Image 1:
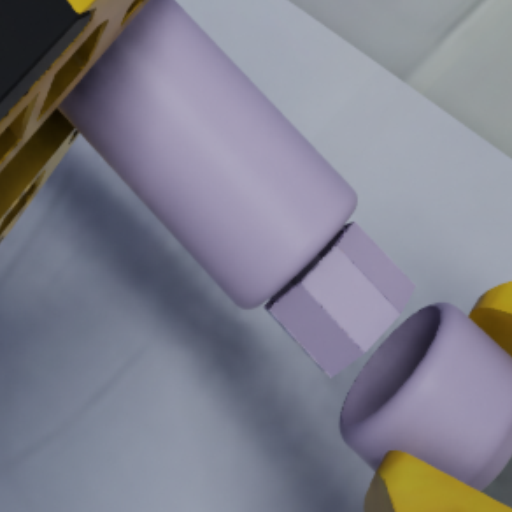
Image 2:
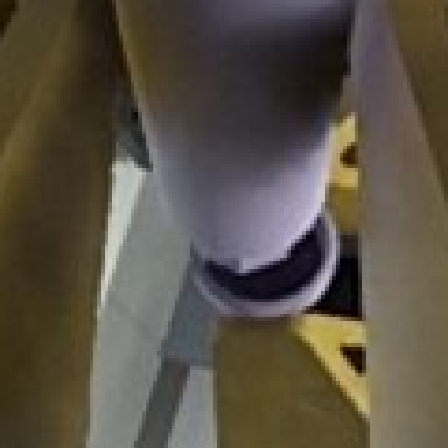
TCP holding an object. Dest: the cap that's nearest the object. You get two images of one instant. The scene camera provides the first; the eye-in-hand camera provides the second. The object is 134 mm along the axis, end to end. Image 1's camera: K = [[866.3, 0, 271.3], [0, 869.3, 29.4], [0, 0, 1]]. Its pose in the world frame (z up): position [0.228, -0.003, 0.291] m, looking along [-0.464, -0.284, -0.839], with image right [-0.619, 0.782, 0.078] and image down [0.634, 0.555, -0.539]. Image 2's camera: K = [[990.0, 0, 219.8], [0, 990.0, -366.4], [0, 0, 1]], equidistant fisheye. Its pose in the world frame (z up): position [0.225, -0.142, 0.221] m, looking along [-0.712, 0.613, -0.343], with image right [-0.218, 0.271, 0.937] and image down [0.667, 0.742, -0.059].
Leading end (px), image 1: x=369, y=329
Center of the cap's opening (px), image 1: x=391, y=363
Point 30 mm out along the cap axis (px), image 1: x=215, y=199
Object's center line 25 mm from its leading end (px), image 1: x=237, y=187
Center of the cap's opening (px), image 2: x=263, y=243
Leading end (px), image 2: x=243, y=217
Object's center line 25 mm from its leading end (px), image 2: x=241, y=156
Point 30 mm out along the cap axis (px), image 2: x=265, y=192
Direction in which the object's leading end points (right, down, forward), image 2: [0.03, 0.79, 0.61]
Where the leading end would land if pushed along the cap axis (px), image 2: x=243, y=223
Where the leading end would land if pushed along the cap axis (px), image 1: x=391, y=350

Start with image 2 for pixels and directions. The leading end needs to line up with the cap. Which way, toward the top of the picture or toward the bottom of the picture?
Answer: Down

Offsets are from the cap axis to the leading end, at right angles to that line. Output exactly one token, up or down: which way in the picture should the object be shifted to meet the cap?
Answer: down

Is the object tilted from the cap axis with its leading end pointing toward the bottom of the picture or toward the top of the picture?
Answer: Down

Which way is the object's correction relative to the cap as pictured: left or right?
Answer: Right

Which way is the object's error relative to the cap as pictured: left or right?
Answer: Left
